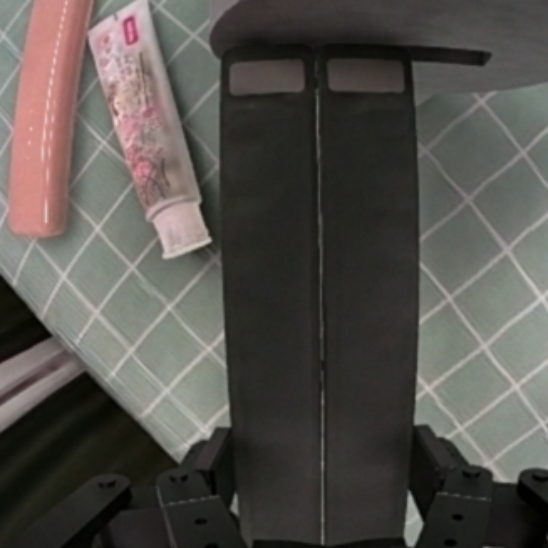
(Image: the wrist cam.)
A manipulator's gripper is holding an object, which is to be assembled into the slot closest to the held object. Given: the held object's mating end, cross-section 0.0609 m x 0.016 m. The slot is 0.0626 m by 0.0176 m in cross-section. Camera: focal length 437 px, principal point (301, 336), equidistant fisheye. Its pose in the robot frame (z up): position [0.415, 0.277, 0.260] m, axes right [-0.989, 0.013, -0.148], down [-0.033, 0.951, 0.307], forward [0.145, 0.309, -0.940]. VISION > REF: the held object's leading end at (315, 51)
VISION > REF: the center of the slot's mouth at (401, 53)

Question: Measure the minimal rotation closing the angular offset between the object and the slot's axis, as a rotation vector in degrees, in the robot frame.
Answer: [-7, 0, -1]
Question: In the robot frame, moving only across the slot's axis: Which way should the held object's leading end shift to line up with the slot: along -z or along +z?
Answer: -z
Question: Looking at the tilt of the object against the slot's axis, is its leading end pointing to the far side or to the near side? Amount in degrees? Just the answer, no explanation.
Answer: 7° to the far side
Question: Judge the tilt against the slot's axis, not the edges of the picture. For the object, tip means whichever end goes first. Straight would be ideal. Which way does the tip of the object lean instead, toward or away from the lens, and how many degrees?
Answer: Away from the lens, 7°
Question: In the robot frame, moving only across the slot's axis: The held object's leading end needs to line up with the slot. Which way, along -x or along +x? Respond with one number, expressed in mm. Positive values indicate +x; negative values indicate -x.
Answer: -28.5
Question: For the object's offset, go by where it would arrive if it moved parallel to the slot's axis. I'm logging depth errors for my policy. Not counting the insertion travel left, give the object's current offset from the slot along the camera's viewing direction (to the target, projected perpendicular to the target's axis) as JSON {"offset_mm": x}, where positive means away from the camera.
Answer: {"offset_mm": -9.3}
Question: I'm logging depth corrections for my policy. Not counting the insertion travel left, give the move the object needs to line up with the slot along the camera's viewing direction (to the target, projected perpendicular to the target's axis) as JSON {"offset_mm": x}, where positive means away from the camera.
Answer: {"offset_mm": 9.3}
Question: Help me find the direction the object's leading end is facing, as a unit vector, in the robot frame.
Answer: [0.02, -0.99, -0.12]
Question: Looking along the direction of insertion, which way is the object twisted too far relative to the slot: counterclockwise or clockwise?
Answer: clockwise
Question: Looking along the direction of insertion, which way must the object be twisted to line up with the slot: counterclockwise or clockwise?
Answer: counterclockwise
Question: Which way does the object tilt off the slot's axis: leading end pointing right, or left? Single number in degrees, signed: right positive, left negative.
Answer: -1
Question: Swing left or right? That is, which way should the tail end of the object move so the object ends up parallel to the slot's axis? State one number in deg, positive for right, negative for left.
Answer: -1
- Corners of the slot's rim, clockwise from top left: (307, 46), (495, 52), (483, 66), (313, 61)
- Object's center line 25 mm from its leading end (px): (317, 120)
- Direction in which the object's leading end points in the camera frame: [-0.02, -0.98, -0.19]
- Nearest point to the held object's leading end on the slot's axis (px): (401, 60)
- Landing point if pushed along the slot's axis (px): (315, 44)
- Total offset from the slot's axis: 30.1 mm
